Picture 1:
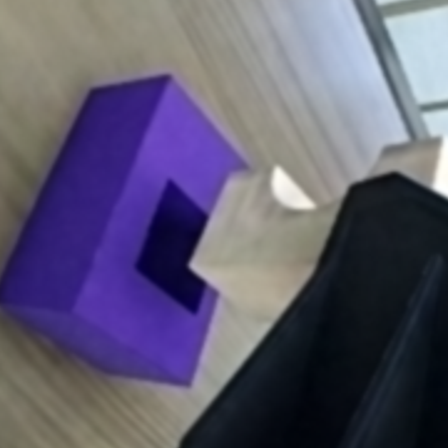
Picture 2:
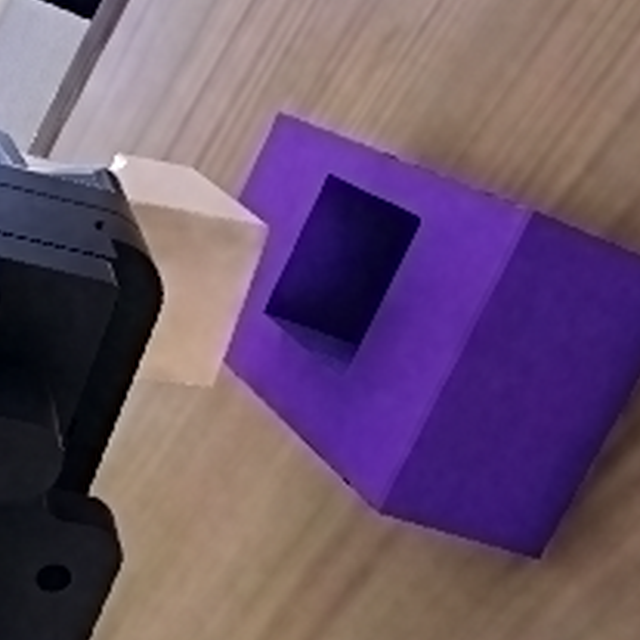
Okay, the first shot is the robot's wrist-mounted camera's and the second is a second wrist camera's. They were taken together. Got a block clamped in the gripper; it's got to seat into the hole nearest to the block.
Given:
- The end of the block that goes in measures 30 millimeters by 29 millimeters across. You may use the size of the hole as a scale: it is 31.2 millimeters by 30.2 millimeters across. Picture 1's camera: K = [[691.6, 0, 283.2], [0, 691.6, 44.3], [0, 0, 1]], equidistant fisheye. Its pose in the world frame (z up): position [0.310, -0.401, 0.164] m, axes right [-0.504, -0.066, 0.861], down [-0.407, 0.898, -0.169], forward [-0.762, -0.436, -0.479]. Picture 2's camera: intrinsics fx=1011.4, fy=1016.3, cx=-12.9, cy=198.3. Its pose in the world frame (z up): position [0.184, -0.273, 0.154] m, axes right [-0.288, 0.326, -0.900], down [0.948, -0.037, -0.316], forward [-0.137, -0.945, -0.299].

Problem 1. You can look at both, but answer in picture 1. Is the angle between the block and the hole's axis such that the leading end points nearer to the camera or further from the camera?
Further
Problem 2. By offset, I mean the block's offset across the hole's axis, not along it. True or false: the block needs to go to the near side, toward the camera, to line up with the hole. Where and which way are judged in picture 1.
False
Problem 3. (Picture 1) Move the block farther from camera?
Yes
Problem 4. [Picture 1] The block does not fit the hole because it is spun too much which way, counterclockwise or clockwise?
clockwise
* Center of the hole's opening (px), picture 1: (182,248)
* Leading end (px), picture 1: (242,249)
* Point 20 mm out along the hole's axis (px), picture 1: (238,247)
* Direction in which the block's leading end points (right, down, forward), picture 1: [-0.78, 0.21, 0.59]
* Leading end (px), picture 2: (206,273)
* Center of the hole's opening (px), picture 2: (335,270)
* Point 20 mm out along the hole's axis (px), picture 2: (246,237)
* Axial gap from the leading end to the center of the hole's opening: 27.3 mm
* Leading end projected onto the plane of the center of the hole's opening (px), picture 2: (331,317)
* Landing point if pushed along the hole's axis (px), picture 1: (161,249)
